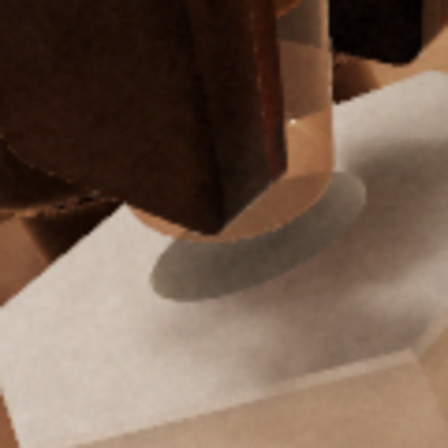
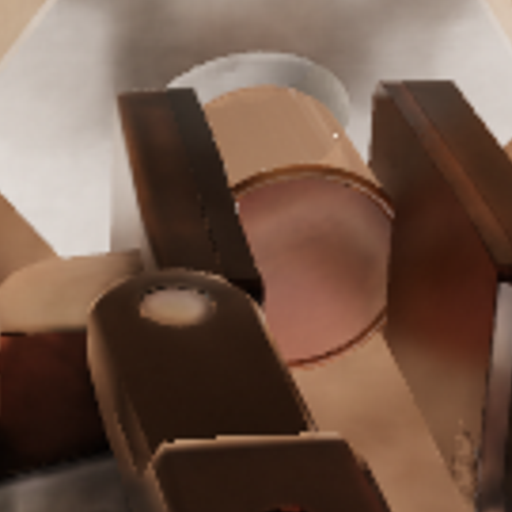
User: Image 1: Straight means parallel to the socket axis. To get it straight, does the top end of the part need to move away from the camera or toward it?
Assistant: Away
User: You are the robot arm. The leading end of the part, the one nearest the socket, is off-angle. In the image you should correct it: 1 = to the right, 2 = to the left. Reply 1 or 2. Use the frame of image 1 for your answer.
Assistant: 1
